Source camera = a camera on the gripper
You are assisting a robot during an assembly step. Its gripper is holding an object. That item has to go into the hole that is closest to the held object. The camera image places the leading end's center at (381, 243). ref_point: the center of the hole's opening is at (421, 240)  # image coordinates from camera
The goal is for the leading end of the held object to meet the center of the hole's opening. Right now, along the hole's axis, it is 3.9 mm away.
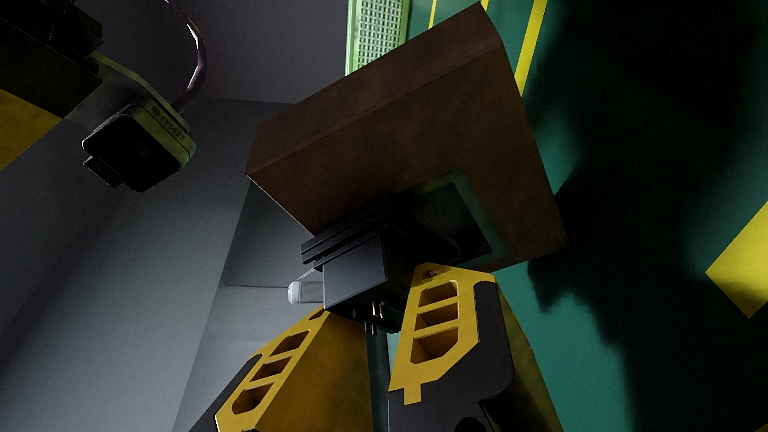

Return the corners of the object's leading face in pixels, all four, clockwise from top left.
(299, 244), (390, 191), (458, 242), (375, 281)
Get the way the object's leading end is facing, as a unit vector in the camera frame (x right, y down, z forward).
[-0.11, -0.80, 0.59]
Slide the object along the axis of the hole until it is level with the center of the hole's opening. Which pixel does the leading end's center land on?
(381, 235)
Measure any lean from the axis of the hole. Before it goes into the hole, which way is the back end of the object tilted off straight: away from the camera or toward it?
The back end is tilted 7° away from the camera.
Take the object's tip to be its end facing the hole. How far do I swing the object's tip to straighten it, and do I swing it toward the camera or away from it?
7°, away from the camera
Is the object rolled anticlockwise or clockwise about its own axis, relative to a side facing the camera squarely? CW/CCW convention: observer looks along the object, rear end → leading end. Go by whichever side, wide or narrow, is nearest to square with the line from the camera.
Anticlockwise
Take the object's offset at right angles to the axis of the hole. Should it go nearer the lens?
No
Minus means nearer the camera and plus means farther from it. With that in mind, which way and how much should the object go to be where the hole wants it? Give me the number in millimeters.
+5.7 mm
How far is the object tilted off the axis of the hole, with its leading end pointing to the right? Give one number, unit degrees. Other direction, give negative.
-2
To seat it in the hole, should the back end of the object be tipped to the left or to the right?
left
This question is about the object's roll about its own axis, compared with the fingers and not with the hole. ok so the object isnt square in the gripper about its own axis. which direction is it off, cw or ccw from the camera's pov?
ccw
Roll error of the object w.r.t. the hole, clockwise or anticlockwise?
Anticlockwise
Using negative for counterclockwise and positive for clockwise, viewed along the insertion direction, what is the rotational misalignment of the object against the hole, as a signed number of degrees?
-10°
